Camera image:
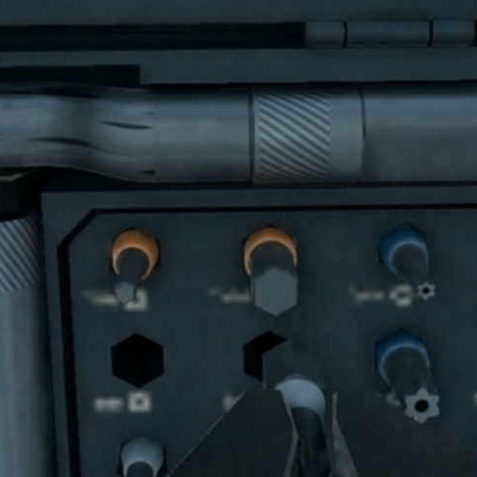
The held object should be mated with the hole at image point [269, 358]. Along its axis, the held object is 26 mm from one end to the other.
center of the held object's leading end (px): (290, 365)
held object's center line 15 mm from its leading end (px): (300, 429)
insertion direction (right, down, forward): [-0.02, -0.26, 0.96]
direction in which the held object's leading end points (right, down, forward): [-0.02, -0.27, 0.96]
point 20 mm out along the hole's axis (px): (278, 429)
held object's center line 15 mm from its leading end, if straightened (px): (300, 428)
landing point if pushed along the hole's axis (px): (280, 304)
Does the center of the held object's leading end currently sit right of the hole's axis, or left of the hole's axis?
right
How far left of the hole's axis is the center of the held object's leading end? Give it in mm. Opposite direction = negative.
-2
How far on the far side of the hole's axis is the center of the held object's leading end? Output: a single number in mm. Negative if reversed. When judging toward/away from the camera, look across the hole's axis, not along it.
-7
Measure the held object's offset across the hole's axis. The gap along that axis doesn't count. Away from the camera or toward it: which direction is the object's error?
Toward the camera.
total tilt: 1°
